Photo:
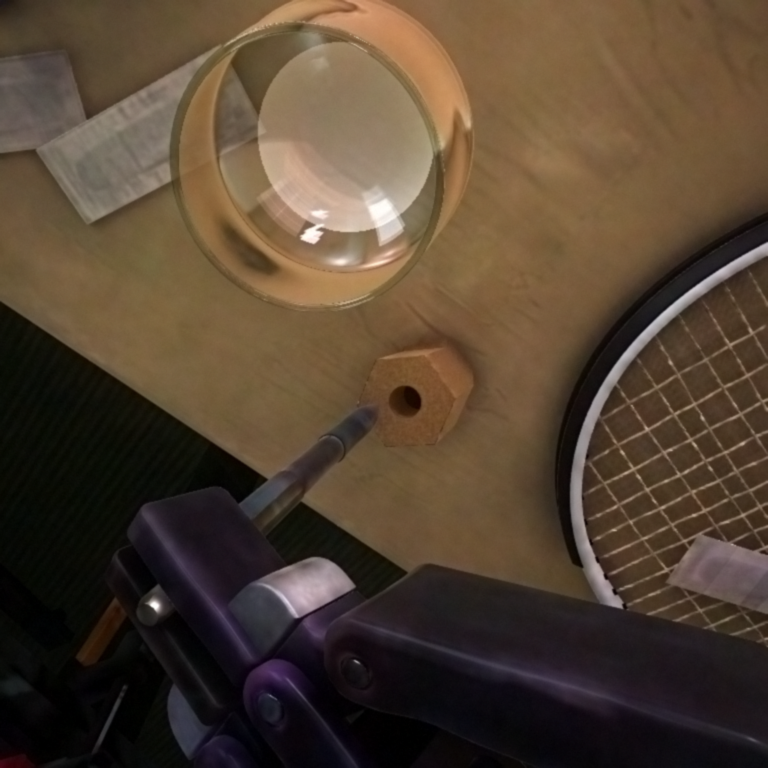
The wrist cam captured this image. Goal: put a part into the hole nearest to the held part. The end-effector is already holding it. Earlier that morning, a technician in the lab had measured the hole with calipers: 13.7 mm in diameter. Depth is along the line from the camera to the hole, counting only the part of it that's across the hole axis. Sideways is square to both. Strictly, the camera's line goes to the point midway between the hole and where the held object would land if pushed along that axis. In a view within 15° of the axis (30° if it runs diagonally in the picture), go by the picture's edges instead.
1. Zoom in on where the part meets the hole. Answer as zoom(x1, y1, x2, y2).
zoom(330, 350, 450, 470)
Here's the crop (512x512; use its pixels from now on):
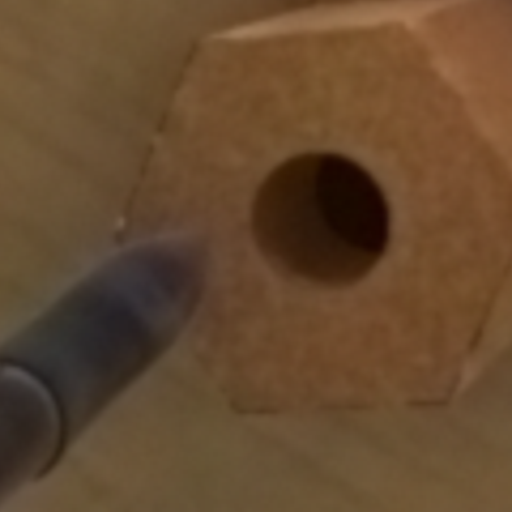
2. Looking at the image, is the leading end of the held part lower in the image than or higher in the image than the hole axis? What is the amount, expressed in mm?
Higher, 3.6 mm
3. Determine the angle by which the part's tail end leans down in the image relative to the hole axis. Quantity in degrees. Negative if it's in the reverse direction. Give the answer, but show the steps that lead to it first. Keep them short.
Leading end at (203, 241)
30 mm back along its center line: (94, 339)
If it were straight, that would be at (86, 303)
The difference has a component of 35.7 px down in the image
At about 12.48 px/mm, that's 35.7 / 12.48 = 2.9 mm
Its tail end leans asin(2.9 / 30) = 6° that way, so its leading end points up in the image
Answer: 6
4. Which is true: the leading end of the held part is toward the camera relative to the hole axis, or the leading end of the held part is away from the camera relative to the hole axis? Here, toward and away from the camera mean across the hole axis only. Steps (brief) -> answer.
Leading end at (203, 241), hole at (319, 222)
Gap along the axis ≈ 15.8 mm
Pushed straight in, it lands at (254, 214)
Its miss has a component of 53.7 px away from the camera
Scale that way ≈ 9.87 px/mm
Offset = 53.7 / 9.87 = 5.4 mm
Answer: Away
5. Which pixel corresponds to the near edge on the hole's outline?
(380, 188)
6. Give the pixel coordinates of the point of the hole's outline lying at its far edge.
(259, 254)
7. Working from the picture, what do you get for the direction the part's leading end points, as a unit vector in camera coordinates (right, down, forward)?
[0.28, -0.23, 0.93]
